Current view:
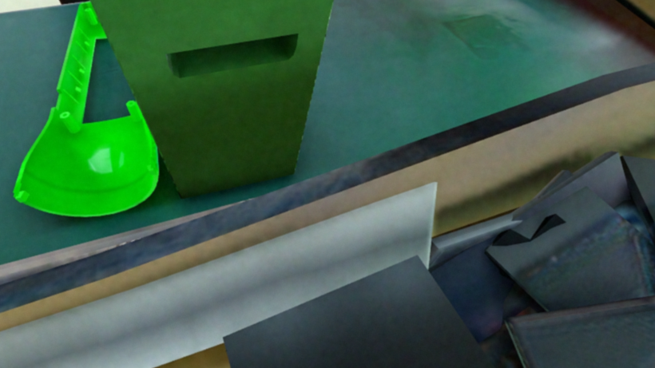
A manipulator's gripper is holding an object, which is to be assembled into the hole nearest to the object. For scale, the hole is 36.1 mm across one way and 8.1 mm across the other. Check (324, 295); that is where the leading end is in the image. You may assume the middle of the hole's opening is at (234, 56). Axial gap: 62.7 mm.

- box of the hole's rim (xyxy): [166, 33, 298, 77]
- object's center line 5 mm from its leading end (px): (341, 332)
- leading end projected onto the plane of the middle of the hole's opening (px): (233, 47)
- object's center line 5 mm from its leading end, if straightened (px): (338, 333)
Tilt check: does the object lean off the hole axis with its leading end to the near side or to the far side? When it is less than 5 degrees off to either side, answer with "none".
none
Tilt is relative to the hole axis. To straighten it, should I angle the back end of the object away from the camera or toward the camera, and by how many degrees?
Toward the camera, 2 degrees
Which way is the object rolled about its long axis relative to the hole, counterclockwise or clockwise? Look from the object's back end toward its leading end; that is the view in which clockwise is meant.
counterclockwise
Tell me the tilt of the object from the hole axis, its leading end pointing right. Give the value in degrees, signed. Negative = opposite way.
-6
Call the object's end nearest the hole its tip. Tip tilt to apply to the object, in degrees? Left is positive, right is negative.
-6°
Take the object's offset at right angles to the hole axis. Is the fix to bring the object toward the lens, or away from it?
Away from the lens, 3 mm.
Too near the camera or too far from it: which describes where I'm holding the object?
Too near the camera.
